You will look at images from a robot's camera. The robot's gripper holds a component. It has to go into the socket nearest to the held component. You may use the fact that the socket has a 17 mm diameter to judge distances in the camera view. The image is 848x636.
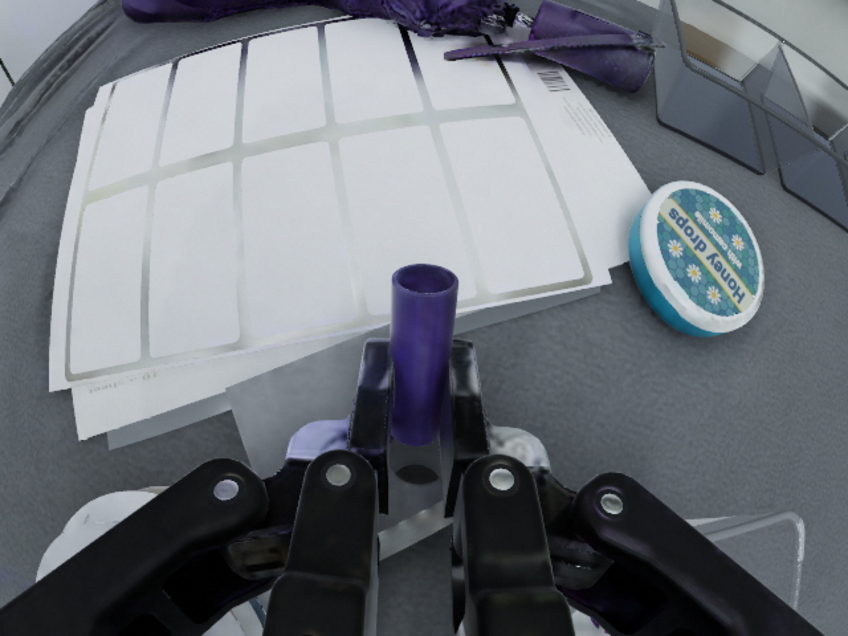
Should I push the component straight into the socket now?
Not yet. Swing the component's tail end 14° toward the viewer, pivoting on its leading end. Move the component 1.7 mm to the right and 6.9 mm toward the viewer. Then slide it straight in.
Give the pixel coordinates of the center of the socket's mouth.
(419, 454)
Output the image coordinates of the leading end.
(415, 426)
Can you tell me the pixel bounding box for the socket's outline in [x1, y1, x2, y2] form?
[387, 427, 450, 484]
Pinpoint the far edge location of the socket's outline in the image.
(421, 427)
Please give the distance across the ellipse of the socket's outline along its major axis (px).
64
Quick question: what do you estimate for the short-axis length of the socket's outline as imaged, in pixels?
57
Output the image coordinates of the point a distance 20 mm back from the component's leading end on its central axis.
(419, 370)
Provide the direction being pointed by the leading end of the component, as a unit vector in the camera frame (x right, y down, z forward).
[-0.06, 0.83, 0.55]
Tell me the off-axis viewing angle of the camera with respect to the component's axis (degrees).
42
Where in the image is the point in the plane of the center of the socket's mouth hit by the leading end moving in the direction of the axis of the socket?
(414, 431)
